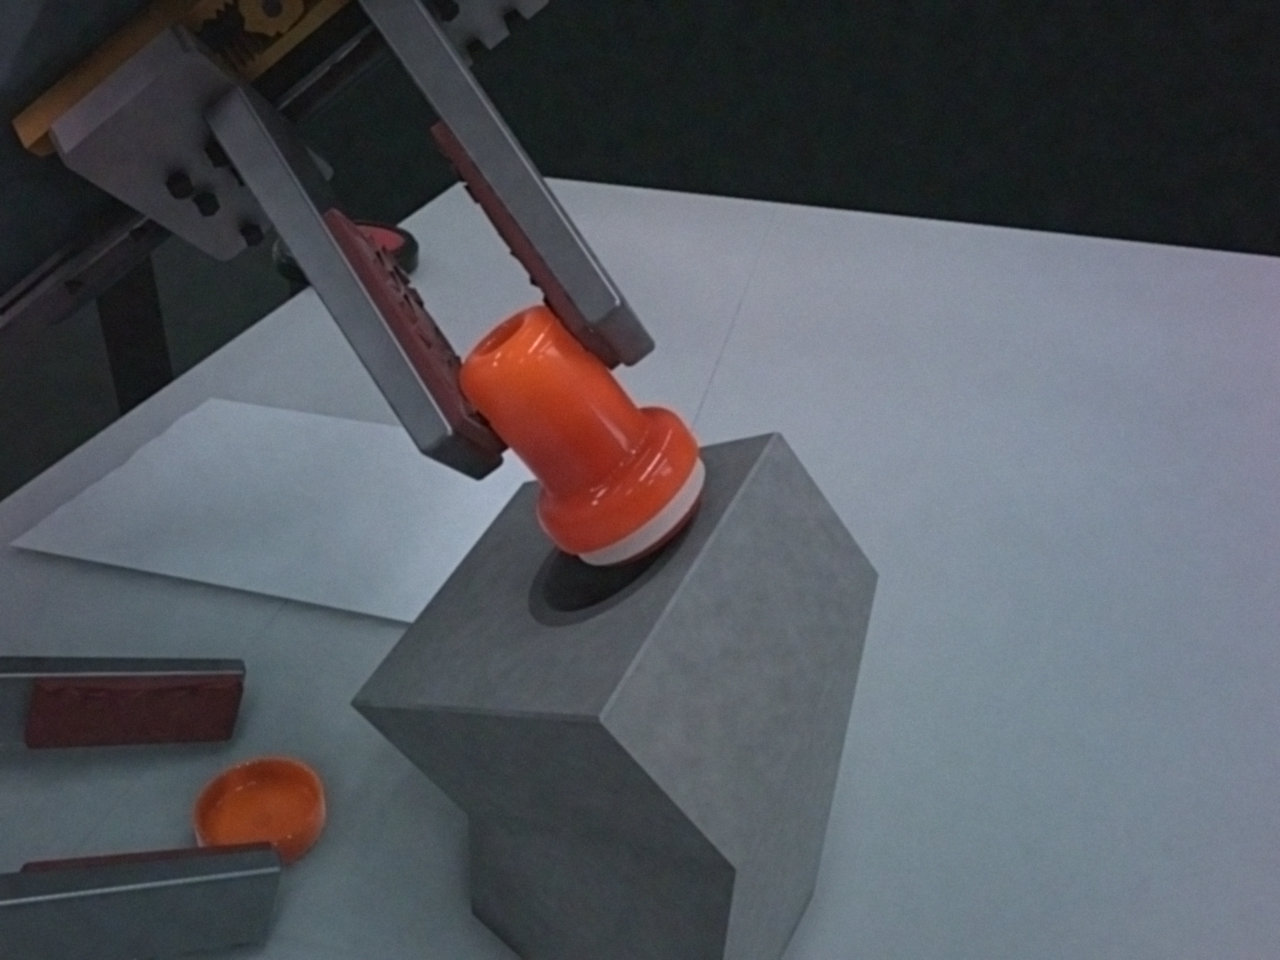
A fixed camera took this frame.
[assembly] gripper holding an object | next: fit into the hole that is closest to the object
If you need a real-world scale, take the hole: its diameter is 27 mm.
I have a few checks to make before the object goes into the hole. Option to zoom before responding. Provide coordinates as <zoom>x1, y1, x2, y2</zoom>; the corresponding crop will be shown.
<zoom>400, 160, 900, 660</zoom>
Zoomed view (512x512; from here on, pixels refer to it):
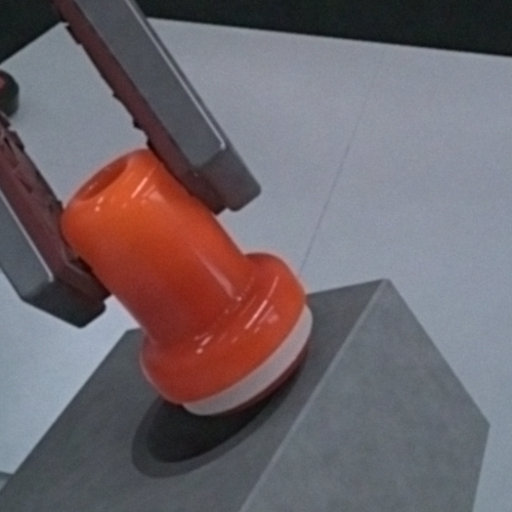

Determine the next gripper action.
Move the object 7 mm to the left and 6 mm further from the camera. Then guide it straight in.
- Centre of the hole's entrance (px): (217, 396)
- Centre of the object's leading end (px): (253, 365)
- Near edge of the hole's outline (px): (242, 429)
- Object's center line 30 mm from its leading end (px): (127, 211)
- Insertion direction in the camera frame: [0.56, 0.72, 0.40]
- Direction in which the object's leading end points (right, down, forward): [0.57, 0.71, 0.41]
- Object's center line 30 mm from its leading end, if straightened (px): (129, 209)
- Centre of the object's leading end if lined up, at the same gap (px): (206, 382)
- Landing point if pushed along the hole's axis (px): (264, 379)
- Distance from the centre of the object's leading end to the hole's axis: 9 mm
